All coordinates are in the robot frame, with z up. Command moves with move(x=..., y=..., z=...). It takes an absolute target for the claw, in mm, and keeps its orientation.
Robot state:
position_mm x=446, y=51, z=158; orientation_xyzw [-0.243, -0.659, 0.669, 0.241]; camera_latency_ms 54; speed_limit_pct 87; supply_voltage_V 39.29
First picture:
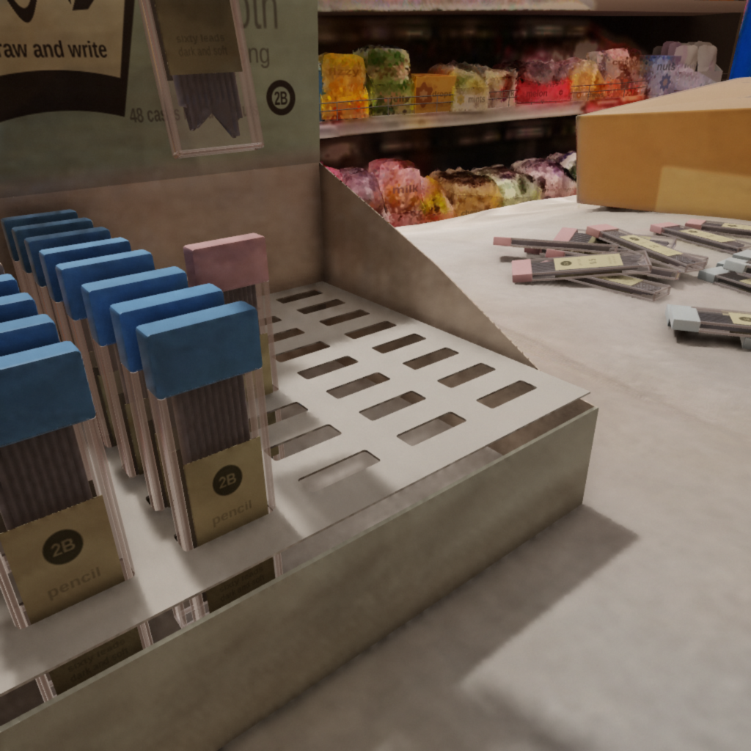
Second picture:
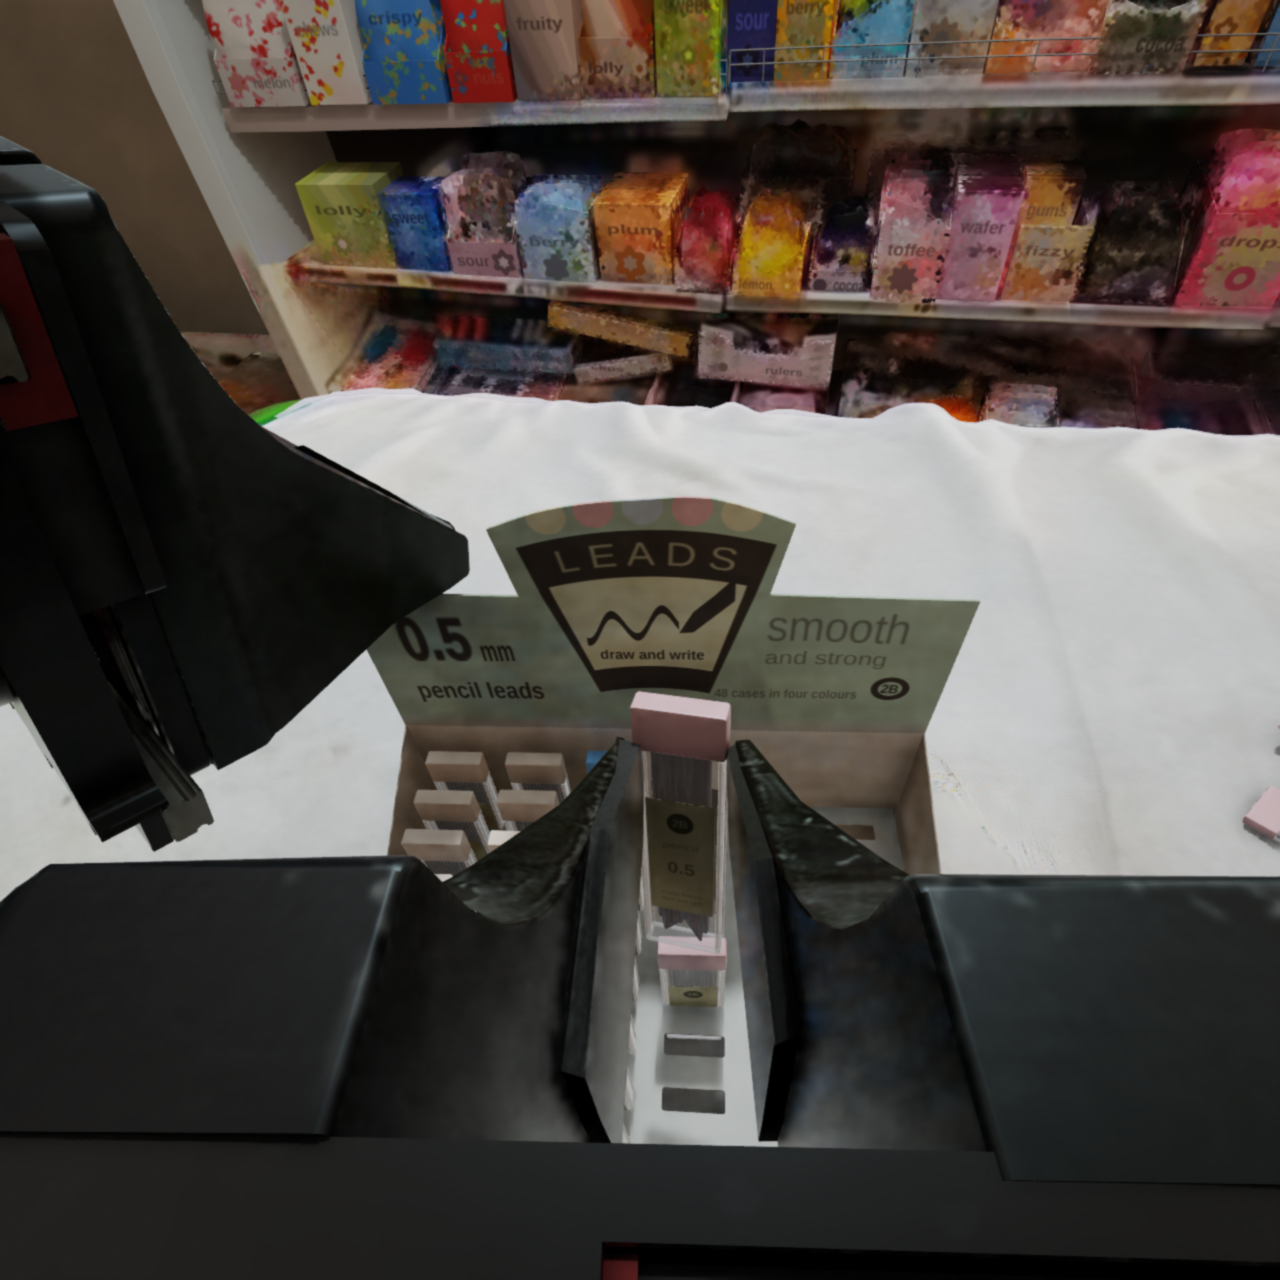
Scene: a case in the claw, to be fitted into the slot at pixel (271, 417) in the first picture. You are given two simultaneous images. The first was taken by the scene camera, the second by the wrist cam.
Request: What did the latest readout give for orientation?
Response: [-0.243, -0.659, 0.669, 0.241]
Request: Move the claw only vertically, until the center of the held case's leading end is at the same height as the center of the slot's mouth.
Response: move(x=446, y=51, z=99)
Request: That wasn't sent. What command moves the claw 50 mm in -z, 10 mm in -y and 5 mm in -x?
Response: move(x=441, y=41, z=108)
